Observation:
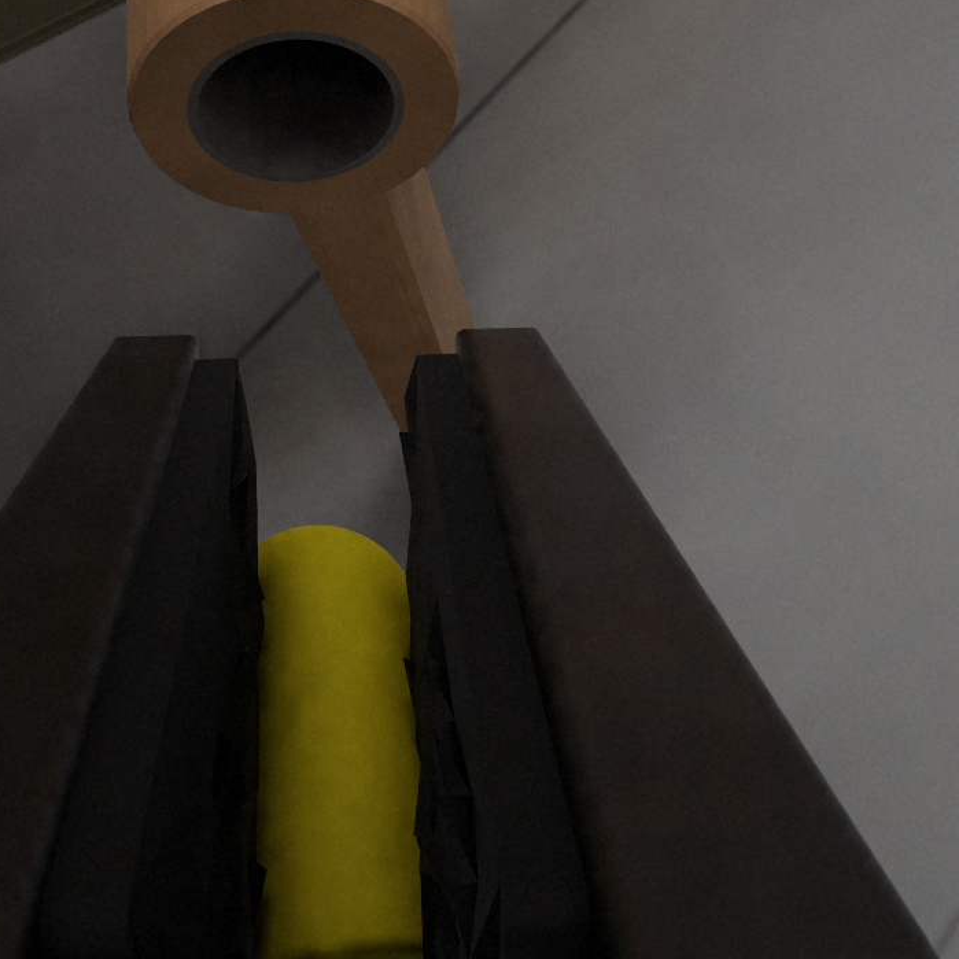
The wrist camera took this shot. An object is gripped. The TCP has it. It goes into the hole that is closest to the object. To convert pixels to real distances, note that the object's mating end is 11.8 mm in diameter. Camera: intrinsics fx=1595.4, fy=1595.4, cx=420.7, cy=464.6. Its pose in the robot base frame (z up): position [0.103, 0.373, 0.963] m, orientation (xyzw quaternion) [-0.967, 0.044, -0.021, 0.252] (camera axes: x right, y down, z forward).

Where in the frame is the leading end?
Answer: [309, 539]
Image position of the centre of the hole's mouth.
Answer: [296, 111]
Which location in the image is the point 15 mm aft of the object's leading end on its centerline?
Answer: [335, 800]
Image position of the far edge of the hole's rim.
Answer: [300, 175]
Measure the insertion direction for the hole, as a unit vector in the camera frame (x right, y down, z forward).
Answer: [-0.09, -0.87, 0.49]
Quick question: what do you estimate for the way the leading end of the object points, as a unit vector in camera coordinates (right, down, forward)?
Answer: [-0.12, -0.84, 0.53]
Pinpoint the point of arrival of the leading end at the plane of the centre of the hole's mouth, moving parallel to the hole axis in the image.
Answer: [280, 108]
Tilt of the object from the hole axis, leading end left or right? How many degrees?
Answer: 1° left
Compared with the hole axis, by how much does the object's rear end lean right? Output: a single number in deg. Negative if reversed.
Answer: 1
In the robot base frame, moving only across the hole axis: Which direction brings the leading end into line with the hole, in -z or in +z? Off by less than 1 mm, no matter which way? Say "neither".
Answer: neither
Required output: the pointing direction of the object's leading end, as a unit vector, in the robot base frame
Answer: [-0.03, 1.00, -0.06]
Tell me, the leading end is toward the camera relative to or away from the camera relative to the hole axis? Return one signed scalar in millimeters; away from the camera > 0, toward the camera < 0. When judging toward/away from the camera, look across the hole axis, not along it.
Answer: -0.4
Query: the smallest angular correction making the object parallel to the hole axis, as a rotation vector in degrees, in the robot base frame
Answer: [3, 0, -1]
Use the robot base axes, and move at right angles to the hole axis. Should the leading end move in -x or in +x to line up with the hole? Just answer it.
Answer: +x
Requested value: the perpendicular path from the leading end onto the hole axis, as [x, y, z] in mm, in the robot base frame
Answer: [1.0, 0.0, -0.4]
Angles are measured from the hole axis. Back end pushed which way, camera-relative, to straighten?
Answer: Away from the camera.
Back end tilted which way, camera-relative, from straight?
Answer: Toward the camera.
